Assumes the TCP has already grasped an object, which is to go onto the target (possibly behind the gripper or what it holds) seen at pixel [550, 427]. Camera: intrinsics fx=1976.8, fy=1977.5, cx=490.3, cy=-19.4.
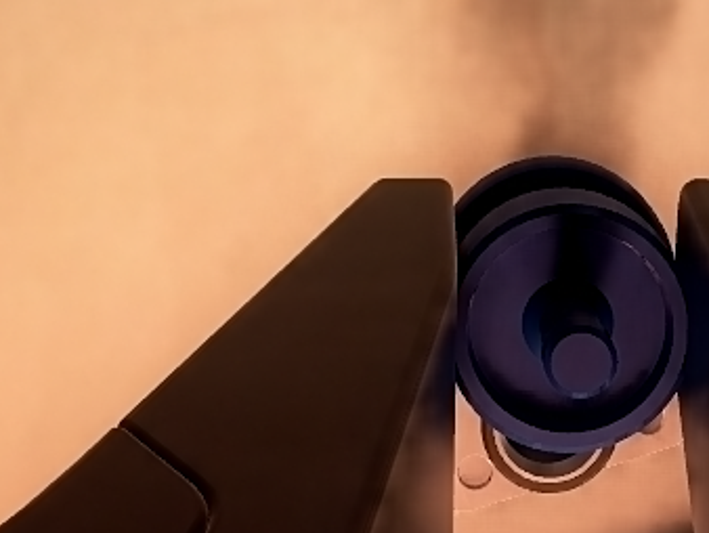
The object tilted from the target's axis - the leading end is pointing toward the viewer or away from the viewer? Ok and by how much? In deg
1.3° away
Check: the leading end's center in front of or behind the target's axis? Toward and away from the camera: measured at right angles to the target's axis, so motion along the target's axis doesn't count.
in front
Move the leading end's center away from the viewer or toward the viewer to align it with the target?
away
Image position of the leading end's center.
(550, 274)
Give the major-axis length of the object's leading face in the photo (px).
241
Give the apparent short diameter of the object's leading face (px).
236
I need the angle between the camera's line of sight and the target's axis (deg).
17.5
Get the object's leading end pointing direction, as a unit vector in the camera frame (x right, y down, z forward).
[-0.04, -0.05, 1.00]
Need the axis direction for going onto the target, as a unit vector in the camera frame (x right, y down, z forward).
[-0.04, -0.07, 1.00]
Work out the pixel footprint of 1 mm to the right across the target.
16.5
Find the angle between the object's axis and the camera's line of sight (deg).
12.0
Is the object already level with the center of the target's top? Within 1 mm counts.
yes
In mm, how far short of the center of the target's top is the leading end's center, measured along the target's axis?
0.7 mm
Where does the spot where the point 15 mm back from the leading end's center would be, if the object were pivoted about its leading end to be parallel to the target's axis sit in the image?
(571, 338)
